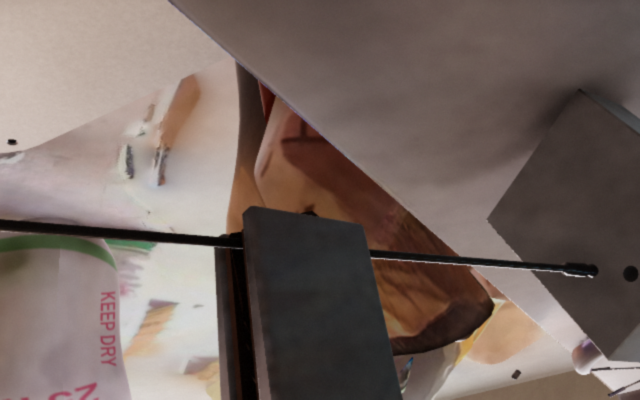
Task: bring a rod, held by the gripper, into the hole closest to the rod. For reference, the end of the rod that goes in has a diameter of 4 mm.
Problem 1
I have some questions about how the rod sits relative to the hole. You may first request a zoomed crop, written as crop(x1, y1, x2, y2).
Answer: crop(460, 210, 640, 390)
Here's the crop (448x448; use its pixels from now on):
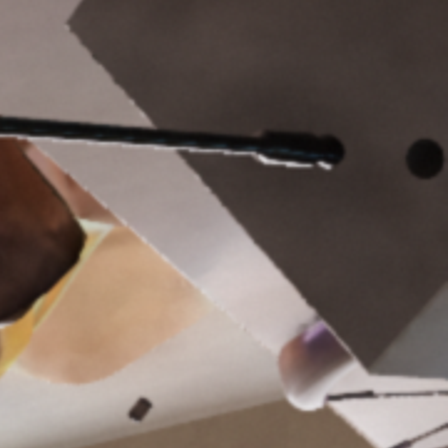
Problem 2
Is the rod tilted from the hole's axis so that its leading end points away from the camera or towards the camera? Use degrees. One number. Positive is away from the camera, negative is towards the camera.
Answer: 1
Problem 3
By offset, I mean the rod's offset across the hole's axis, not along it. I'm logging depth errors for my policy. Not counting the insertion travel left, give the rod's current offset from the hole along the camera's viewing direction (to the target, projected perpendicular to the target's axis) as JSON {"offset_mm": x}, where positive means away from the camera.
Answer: {"offset_mm": 7.1}
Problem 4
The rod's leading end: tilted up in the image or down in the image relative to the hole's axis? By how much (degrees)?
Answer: up, 3°
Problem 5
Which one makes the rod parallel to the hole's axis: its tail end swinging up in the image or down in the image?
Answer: up
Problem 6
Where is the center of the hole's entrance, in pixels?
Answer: (424, 158)
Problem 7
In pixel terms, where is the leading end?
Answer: (335, 151)
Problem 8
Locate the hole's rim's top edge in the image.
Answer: (428, 138)
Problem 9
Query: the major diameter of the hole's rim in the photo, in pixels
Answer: 41 px
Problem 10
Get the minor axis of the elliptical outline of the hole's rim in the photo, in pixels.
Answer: 38 px
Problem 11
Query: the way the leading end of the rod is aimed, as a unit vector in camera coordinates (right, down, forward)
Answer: [0.82, 0.10, 0.56]
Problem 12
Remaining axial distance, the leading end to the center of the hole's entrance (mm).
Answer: 6.2 mm
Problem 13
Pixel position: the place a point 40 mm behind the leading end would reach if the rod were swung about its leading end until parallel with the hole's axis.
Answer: (99, 109)
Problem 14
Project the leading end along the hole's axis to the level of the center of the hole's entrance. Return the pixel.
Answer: (367, 157)
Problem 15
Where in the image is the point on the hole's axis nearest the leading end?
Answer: (392, 153)
